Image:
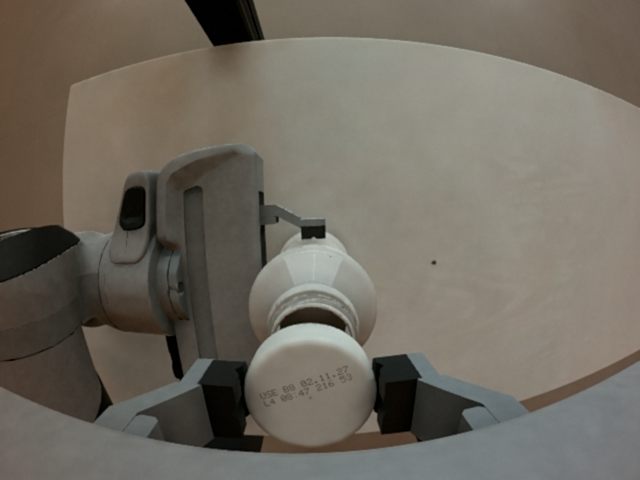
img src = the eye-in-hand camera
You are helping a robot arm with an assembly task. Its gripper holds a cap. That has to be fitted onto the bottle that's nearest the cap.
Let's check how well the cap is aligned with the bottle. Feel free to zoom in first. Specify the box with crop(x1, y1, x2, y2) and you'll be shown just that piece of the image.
crop(190, 240, 390, 440)
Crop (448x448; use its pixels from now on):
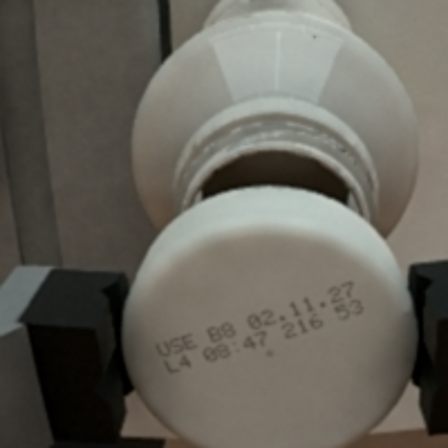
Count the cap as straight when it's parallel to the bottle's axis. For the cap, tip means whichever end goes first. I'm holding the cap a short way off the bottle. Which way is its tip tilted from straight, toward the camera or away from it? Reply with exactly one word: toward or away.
away
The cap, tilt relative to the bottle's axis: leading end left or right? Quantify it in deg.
0°
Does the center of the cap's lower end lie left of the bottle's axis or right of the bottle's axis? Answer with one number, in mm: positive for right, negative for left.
-1
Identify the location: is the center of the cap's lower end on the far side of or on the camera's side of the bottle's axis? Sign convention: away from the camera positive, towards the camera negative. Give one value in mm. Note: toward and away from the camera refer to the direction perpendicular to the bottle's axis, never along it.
+2
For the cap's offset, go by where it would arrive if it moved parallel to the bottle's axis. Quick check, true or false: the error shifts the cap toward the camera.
False
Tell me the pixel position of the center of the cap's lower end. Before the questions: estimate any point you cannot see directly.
[270, 313]
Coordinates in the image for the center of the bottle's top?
[274, 233]
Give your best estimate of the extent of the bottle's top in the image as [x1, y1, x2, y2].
[179, 143, 370, 313]
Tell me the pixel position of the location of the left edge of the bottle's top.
[178, 230]
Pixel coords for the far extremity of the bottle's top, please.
[273, 314]
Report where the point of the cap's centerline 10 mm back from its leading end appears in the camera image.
[269, 346]
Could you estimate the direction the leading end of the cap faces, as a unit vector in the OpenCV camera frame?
[-0.02, 0.00, 1.00]
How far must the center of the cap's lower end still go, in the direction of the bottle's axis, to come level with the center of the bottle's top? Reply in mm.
23 mm
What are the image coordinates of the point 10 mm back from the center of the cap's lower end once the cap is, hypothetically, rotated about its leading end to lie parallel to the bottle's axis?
[269, 352]
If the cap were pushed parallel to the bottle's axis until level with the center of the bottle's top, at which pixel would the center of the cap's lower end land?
[271, 243]
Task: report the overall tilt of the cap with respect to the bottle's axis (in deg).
6
